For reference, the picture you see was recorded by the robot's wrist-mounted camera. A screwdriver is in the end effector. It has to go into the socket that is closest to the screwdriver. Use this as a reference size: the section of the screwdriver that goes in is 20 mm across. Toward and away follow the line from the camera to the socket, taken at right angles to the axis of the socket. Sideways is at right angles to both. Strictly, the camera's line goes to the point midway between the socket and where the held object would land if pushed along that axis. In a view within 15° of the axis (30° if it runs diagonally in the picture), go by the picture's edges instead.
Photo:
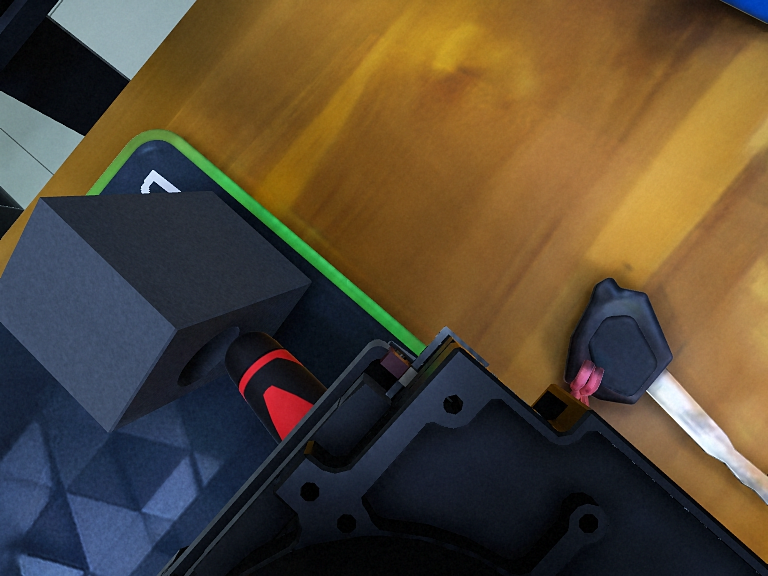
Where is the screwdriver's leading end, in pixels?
(239, 343)
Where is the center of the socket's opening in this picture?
(209, 356)
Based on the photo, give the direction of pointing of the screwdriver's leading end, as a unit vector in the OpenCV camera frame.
[-0.67, -0.63, 0.39]
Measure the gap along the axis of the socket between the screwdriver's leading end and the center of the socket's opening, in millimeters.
3.1 mm
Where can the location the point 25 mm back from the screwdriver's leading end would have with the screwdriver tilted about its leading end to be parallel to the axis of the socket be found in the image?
(298, 399)
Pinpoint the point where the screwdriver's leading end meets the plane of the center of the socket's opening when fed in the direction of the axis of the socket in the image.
(232, 336)
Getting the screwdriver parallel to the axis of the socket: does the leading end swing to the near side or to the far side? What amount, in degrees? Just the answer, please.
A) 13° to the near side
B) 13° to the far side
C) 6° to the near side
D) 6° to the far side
A
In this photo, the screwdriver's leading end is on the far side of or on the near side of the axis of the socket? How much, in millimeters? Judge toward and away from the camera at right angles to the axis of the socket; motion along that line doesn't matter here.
Far side, 1.5 mm
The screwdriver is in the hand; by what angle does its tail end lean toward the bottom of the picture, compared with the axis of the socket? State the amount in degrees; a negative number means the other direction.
5
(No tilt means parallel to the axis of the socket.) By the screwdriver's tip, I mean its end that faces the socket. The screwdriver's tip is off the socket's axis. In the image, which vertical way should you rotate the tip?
Down
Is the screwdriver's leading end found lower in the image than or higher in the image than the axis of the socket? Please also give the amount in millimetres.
Higher, 8.9 mm
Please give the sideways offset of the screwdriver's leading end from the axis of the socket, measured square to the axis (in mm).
9.0 mm
